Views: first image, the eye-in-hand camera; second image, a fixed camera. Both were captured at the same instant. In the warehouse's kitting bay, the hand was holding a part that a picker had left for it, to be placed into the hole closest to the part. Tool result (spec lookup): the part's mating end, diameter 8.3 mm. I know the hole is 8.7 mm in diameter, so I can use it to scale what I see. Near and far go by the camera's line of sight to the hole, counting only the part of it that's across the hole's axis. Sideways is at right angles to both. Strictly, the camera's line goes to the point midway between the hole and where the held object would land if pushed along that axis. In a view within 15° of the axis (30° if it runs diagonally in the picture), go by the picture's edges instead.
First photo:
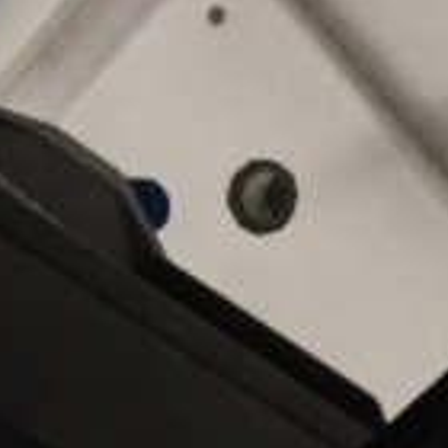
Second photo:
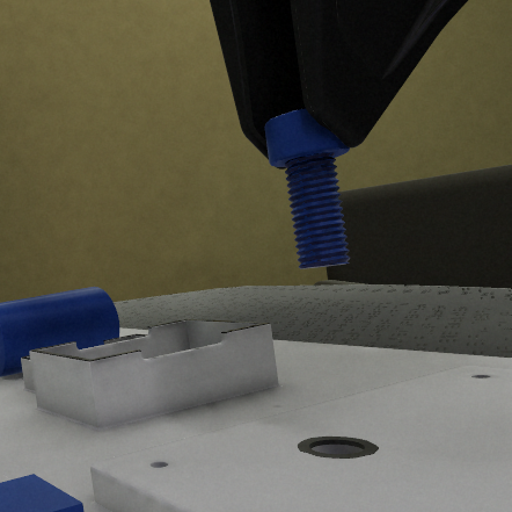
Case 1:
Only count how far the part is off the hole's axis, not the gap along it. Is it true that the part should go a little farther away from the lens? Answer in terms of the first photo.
No
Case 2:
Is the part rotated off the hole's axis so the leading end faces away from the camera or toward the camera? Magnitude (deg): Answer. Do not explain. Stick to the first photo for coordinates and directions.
away, 6 degrees
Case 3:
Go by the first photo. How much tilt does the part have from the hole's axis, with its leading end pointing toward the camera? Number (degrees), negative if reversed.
-6
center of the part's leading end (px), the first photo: (144, 206)
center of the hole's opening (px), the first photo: (262, 197)
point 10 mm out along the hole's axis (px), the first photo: (233, 196)
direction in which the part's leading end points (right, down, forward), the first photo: [0.51, -0.05, 0.86]
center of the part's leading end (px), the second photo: (324, 266)
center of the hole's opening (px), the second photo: (336, 446)
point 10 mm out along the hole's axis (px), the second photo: (329, 394)
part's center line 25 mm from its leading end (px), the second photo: (306, 131)
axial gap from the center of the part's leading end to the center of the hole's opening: 34.0 mm
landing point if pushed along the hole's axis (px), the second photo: (348, 449)
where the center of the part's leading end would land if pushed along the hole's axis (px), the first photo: (254, 206)
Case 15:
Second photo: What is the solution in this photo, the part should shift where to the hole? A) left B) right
A
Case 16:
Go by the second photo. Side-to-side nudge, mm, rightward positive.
-1.8 mm
